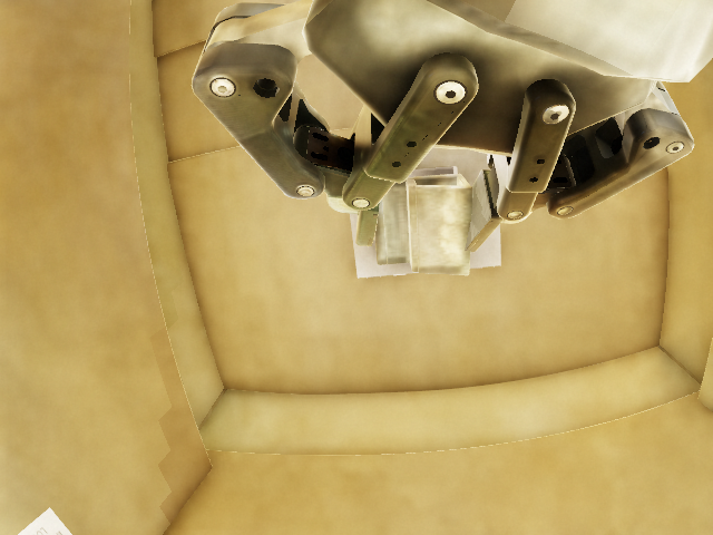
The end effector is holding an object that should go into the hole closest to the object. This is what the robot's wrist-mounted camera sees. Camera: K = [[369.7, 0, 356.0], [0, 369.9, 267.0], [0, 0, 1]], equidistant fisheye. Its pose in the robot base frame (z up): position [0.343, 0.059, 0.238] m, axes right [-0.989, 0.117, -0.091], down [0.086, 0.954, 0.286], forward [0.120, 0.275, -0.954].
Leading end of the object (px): (417, 219)
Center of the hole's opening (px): (419, 212)
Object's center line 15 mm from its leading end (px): (422, 233)
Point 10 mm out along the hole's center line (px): (420, 214)
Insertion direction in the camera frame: [0.09, -0.29, 0.95]
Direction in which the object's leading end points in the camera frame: [0.01, -0.53, 0.85]
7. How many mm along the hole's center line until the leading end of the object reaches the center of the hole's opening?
Can't tell exactly from nearly end-on: roughly 10 to 30 mm. A look from the side would help.
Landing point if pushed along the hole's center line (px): (415, 213)
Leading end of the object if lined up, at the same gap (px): (422, 217)
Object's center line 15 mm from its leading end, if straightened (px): (420, 224)
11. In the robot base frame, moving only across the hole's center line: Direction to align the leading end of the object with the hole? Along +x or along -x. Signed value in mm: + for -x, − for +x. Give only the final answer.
2.2
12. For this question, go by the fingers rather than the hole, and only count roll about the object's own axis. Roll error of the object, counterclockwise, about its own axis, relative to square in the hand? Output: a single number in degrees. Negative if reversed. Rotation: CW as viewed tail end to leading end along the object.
10
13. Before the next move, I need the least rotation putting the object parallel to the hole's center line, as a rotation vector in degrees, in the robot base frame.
[16, 3, 0]
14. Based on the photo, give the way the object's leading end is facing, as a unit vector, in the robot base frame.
[0.05, -0.27, -0.96]
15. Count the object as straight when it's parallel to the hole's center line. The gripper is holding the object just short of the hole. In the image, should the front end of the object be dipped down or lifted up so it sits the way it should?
down
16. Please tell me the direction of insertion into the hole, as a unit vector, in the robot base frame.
[0.00, 0.00, -1.00]
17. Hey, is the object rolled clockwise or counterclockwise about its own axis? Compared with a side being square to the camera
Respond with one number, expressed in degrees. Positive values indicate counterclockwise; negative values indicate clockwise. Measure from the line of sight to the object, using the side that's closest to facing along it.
-15
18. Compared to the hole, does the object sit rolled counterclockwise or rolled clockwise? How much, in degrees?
Clockwise, 1 deg
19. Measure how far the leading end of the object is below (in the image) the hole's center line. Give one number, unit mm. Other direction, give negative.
0.9
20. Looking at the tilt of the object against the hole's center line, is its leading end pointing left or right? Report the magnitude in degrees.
Left, 5 deg
